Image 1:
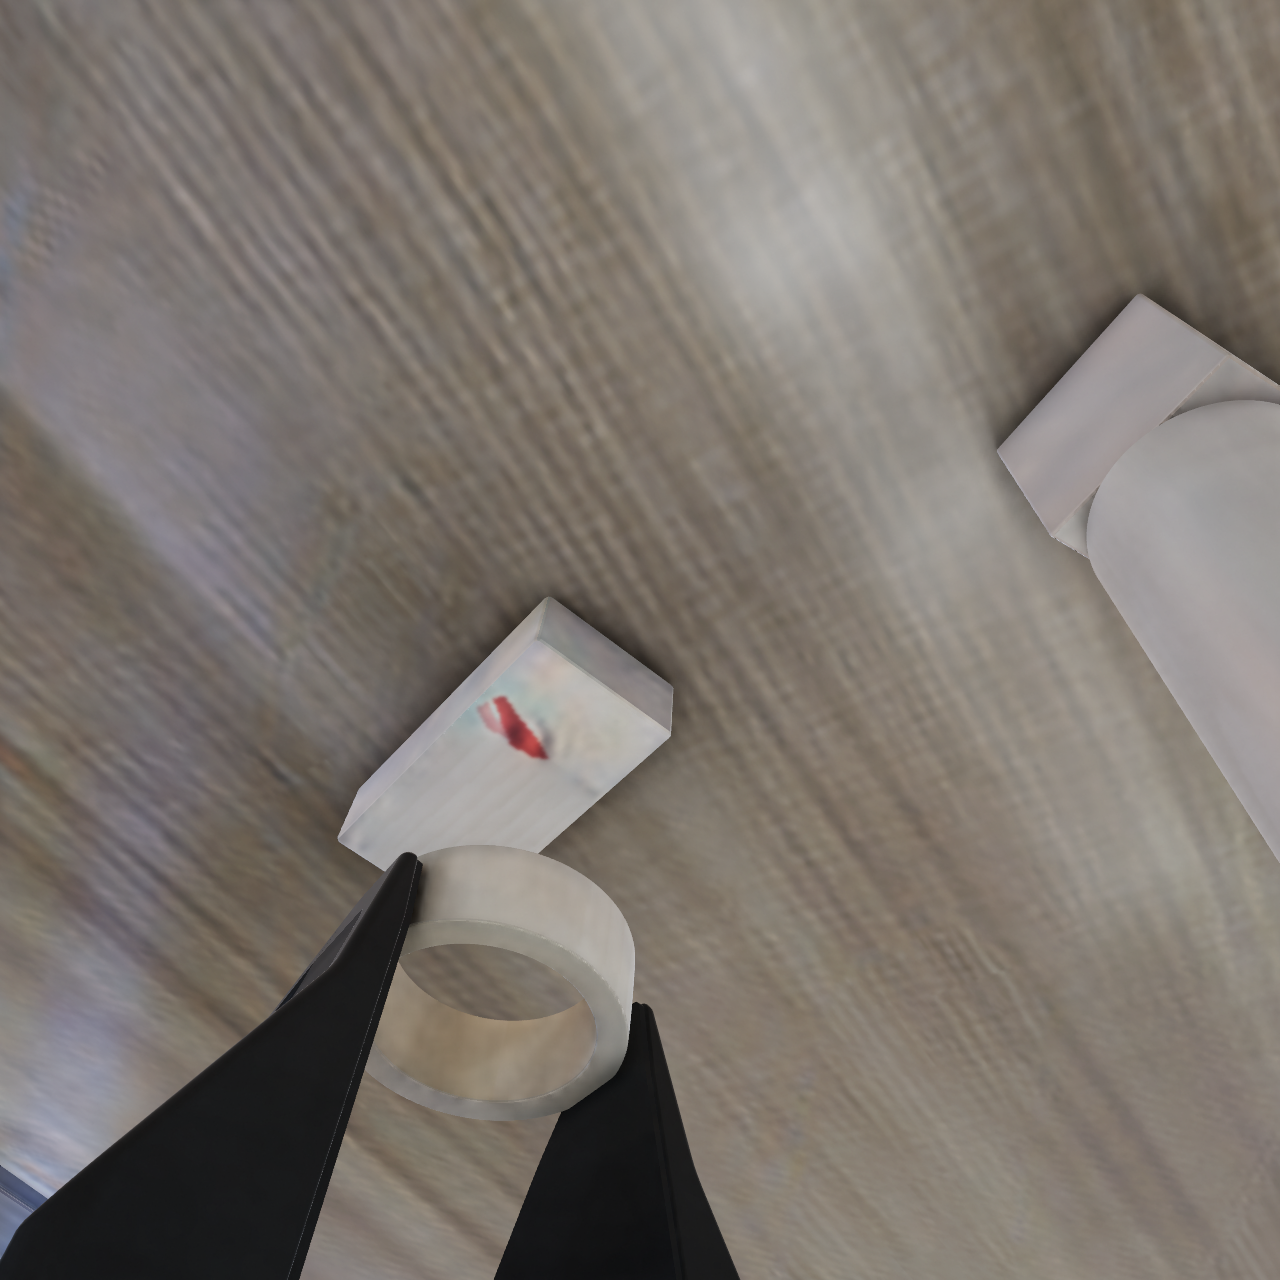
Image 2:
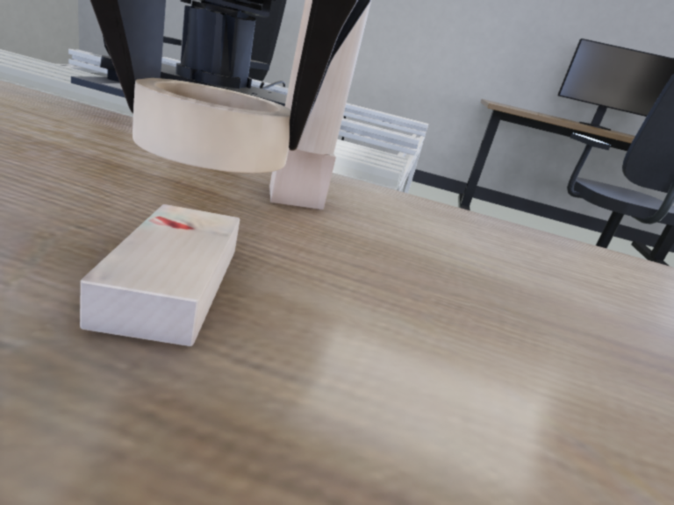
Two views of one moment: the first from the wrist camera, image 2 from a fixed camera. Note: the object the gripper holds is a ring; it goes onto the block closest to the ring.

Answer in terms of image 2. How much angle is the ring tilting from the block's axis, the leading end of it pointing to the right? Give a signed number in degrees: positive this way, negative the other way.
-0.9
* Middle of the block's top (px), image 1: [495, 791]
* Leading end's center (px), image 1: [498, 947]
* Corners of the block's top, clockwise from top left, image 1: [536, 632], [673, 737], [461, 924], [333, 841]
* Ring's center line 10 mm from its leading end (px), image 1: [486, 999]
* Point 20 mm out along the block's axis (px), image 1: [470, 871]
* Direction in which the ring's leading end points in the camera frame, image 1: [0.06, -0.51, 0.86]
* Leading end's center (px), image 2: [213, 150]
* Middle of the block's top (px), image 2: [177, 241]
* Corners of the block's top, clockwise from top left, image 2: [77, 279], [161, 202], [241, 217], [199, 300]
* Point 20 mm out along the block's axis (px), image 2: [181, 180]
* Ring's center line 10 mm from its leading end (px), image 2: [217, 114]
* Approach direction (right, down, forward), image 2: [-0.21, 0.89, 0.40]
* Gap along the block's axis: 30.7 mm
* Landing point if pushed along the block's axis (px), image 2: [203, 246]
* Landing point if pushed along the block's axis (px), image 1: [532, 816]
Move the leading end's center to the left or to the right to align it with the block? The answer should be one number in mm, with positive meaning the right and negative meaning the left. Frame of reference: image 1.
-7.4
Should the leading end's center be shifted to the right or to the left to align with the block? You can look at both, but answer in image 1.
Left
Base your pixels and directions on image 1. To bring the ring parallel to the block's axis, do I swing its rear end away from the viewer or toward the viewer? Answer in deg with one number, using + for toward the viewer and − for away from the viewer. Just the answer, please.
-0.4
